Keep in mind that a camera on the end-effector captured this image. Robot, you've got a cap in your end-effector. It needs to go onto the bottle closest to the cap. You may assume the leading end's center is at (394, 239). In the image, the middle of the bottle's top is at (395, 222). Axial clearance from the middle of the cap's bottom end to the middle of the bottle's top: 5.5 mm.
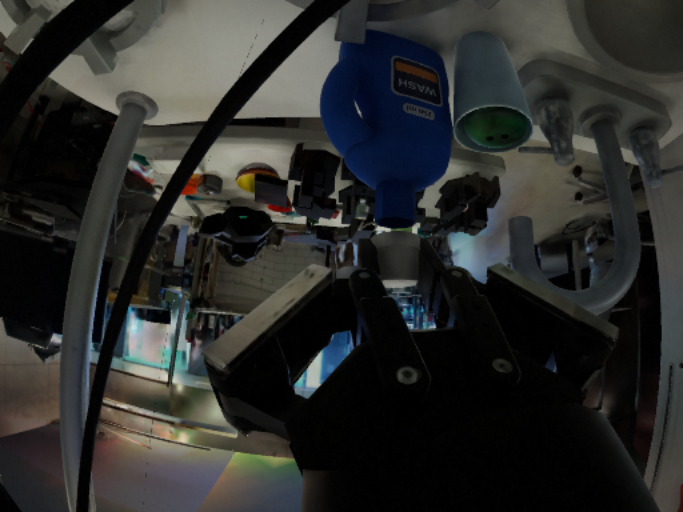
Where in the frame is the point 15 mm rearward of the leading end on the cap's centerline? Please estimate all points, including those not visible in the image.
(396, 268)
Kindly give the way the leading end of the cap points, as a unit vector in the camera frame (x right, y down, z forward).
[0.00, -0.96, 0.30]
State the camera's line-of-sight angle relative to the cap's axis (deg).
70
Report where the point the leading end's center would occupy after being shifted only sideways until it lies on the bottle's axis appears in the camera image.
(394, 233)
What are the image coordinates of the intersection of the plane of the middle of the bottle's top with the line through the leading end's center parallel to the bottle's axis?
(395, 229)
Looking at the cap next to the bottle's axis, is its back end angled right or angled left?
right
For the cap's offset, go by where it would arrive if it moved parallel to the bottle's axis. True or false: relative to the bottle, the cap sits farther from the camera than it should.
True
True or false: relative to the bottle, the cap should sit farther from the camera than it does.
False
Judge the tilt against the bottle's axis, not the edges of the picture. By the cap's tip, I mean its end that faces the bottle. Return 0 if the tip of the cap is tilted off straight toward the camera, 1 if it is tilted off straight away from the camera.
1
